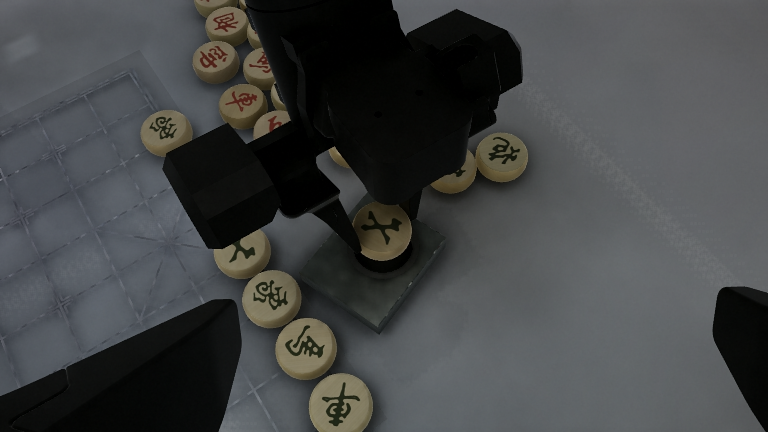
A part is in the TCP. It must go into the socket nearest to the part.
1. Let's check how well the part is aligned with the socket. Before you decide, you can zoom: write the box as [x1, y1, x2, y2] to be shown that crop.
[330, 190, 440, 300]
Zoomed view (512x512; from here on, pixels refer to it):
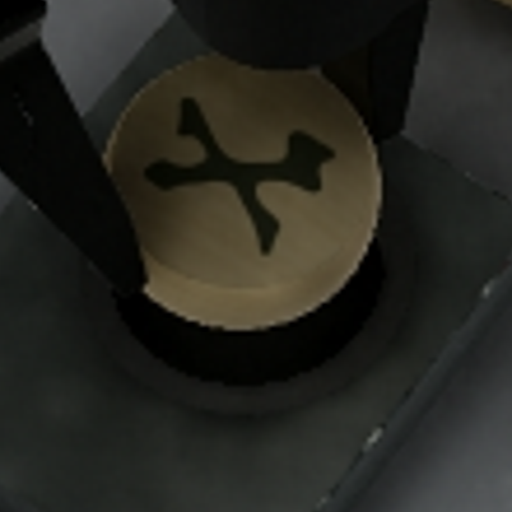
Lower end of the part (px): [239, 209]
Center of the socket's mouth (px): [246, 257]
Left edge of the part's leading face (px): [107, 219]
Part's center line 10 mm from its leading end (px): [241, 179]
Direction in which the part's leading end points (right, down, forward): [-0.03, 0.41, 0.91]
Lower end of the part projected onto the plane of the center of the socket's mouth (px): [245, 268]
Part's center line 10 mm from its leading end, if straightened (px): [235, 173]
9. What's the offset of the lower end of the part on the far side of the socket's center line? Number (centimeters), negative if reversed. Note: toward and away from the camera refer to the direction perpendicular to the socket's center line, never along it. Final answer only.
-0.16
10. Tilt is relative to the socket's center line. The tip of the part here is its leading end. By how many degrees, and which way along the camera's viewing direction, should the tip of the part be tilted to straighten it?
5° toward the camera
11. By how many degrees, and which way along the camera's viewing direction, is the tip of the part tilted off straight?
5° away from the camera
